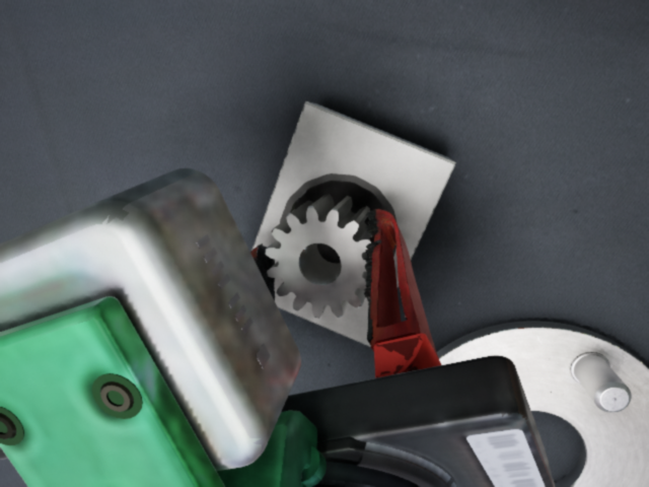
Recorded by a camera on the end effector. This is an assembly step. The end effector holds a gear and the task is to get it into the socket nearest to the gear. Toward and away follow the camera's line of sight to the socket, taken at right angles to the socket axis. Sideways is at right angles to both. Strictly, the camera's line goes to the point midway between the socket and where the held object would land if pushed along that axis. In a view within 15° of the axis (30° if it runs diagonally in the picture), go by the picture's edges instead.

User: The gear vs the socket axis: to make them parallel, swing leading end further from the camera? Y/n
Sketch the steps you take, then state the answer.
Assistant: Leading end at (335, 245)
20 mm back along its center line: (323, 259)
If it were straight, that would be at (328, 258)
The difference has a component of 3.5 px further from the camera
At about 2.58 px/mm, that's 3.5 / 2.58 = 1.4 mm
Its rear end leans asin(1.4 / 20) = 4° that way, so its leading end points nearer to the camera
Answer: Yes
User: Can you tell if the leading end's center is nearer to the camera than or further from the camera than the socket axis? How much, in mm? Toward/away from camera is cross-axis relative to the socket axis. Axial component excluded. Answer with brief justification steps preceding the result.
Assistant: Leading end at (335, 245), socket at (338, 233)
Gap along the axis ≈ 4.7 mm
Pushed straight in, it lands at (336, 242)
Its miss has a component of 8.6 px further from the camera
Scale that way ≈ 2.32 px/mm
Offset = 8.6 / 2.32 = 3.7 mm
Answer: Further, 3.7 mm
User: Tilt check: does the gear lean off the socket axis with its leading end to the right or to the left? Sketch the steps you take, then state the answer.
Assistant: Leading end at (335, 245)
20 mm back along its center line: (323, 259)
If it were straight, that would be at (328, 258)
The difference has a component of 4.6 px to the left
At about 2.71 px/mm, that's 4.6 / 2.71 = 1.7 mm
Its rear end leans asin(1.7 / 20) = 5° that way, so its leading end points to the right
Answer: Right
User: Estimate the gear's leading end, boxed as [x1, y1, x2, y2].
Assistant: [286, 194, 386, 293]
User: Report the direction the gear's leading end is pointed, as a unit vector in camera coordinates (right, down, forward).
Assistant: [0.24, -0.27, 0.93]
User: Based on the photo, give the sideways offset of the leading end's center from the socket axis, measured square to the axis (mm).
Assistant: 3.9 mm
